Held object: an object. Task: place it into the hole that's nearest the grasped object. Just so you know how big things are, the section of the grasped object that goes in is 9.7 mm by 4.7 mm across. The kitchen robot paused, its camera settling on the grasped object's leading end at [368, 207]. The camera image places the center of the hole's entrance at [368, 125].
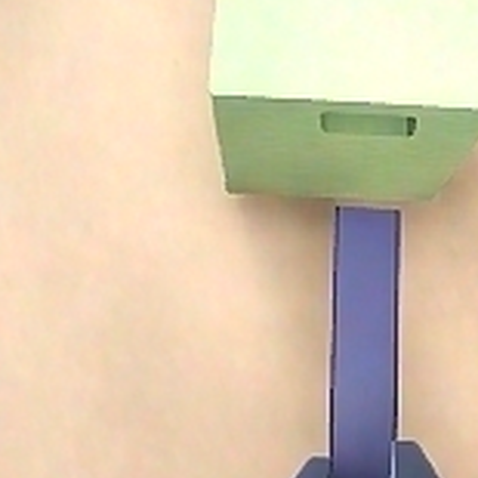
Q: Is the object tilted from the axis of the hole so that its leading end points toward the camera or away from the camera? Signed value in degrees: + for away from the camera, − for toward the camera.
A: 0
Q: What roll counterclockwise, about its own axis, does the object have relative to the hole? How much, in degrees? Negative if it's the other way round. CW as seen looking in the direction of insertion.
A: 0
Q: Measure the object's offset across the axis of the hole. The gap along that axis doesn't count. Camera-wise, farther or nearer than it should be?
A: Farther
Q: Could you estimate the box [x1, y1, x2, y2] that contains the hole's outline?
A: [319, 112, 416, 137]
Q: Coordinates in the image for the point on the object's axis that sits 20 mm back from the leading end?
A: [365, 349]
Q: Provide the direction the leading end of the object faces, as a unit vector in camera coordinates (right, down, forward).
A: [0.02, -0.97, 0.25]
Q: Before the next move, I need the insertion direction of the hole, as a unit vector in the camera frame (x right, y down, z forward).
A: [0.01, -0.97, 0.24]
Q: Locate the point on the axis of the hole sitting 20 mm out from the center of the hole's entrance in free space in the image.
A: [365, 267]
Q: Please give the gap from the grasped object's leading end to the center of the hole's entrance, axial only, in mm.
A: 10.4
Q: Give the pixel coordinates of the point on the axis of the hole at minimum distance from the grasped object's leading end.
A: [367, 198]
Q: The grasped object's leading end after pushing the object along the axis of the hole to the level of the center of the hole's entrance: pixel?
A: [369, 137]
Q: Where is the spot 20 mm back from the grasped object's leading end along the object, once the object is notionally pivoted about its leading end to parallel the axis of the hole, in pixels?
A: [366, 349]
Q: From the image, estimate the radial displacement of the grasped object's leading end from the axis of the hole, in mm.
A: 5.4
